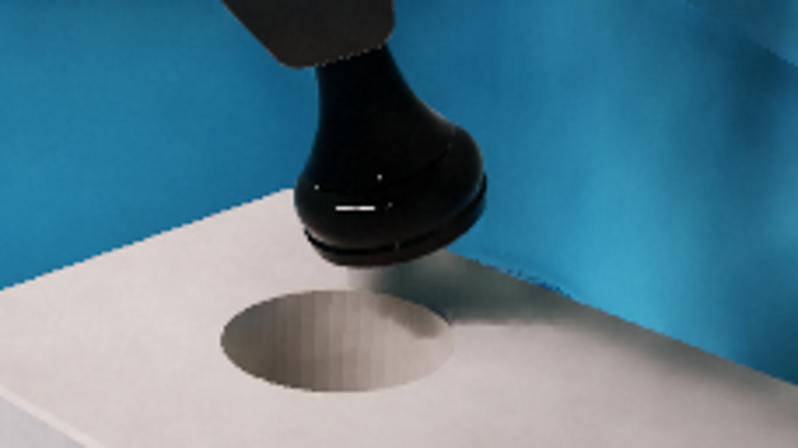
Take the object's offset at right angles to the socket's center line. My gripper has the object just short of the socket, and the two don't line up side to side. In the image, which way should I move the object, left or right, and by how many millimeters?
Left, 6 mm
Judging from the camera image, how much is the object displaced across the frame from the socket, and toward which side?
6 mm toward the right
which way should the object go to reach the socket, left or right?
left
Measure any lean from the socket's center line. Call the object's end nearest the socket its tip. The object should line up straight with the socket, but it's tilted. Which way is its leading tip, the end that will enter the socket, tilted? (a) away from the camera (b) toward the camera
a
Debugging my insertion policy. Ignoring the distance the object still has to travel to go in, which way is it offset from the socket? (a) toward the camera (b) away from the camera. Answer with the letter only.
b
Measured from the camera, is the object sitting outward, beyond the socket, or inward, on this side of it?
Outward
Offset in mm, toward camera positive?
-12 mm
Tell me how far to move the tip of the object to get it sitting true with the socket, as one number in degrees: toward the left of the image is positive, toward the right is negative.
16°
